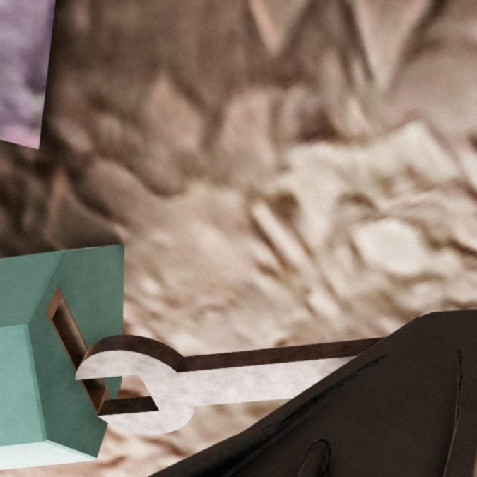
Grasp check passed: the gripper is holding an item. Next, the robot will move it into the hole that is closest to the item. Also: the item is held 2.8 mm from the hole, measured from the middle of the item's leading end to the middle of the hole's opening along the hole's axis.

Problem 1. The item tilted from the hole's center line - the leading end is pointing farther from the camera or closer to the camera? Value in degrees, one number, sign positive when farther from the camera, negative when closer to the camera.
+8
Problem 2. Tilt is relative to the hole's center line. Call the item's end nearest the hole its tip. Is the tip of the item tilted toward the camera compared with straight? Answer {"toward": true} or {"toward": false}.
{"toward": false}
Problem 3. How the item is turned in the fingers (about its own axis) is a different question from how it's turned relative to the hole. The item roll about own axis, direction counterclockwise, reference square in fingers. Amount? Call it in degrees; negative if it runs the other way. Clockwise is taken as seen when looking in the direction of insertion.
-1
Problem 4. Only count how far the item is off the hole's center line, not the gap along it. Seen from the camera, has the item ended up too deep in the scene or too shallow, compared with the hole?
Too shallow
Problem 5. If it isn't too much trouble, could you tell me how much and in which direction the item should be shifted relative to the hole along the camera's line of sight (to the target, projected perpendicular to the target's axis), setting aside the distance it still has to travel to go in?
2.5 mm away from the camera
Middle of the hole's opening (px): [80, 356]
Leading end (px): [90, 390]
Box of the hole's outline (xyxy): [52, 297, 105, 411]
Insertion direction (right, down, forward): [-0.99, 0.13, 0.10]
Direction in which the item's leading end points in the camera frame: [-0.96, 0.13, 0.24]
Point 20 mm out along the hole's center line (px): [178, 344]
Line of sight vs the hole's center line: 65°
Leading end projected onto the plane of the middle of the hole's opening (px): [76, 391]
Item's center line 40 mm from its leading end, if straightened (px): [293, 367]
